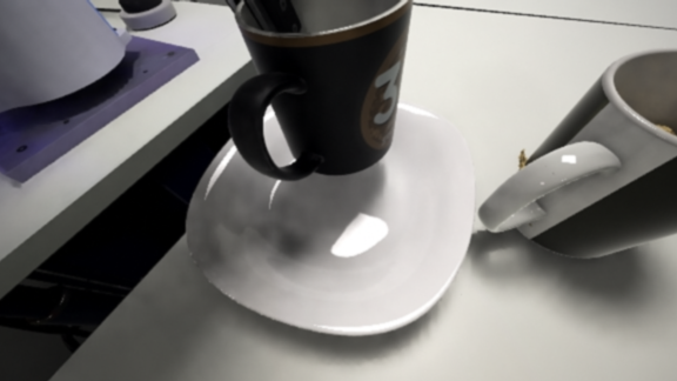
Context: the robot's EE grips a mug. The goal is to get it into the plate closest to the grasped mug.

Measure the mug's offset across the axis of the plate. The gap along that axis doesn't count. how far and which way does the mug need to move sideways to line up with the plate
8.2 mm left
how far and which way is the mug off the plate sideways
8.2 mm right
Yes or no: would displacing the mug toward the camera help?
Yes
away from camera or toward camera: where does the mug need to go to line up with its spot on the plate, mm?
toward camera, 35.3 mm
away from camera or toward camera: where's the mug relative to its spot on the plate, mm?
away from camera, 35.3 mm
